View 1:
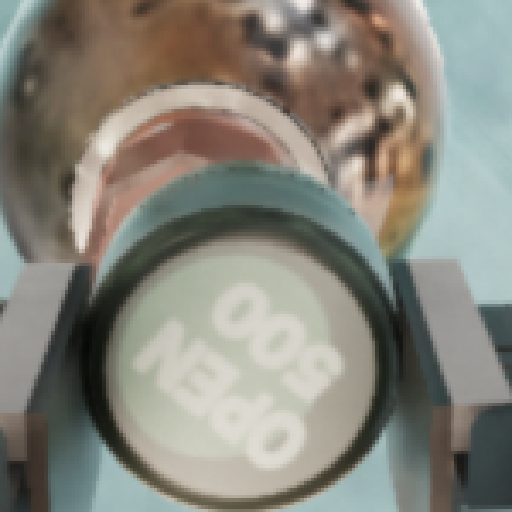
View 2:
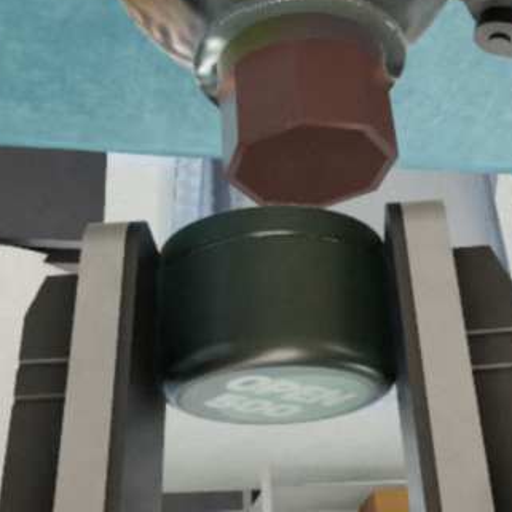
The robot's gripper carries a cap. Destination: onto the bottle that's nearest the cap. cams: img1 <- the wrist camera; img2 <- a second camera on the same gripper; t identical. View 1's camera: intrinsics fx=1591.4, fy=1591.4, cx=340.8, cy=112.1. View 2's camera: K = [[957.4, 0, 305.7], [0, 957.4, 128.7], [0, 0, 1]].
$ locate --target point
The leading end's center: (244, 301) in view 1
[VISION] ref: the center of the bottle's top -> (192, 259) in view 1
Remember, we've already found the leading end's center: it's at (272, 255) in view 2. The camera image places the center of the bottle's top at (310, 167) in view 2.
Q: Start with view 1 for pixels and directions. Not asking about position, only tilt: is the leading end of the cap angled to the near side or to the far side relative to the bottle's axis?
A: far side
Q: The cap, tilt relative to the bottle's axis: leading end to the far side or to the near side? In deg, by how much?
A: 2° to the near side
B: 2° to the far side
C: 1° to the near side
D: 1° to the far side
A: B
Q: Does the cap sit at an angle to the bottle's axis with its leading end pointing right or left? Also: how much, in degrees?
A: left, 1°
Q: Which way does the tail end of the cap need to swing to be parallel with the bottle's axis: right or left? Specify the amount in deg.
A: left, 1°
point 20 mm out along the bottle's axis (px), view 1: (179, 328)
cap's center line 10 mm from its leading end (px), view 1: (243, 336)
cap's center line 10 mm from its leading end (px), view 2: (275, 327)
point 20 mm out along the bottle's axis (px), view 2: (322, 300)
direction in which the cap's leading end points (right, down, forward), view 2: [-0.05, -0.85, 0.52]
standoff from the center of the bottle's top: 13 mm
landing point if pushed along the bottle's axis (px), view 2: (267, 171)
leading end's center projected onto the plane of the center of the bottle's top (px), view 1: (248, 259)
